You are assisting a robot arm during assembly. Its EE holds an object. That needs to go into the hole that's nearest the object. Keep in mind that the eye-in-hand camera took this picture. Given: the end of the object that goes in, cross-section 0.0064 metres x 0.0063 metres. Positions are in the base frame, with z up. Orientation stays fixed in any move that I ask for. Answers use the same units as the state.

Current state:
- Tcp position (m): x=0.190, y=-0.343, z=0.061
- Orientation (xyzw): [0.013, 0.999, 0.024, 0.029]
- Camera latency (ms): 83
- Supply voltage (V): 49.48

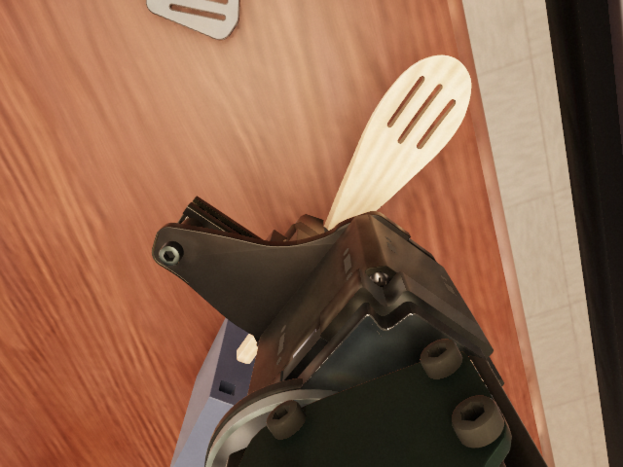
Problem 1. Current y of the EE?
-0.343 m
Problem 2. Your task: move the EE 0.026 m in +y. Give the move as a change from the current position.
x=0.000, y=0.026, z=0.000
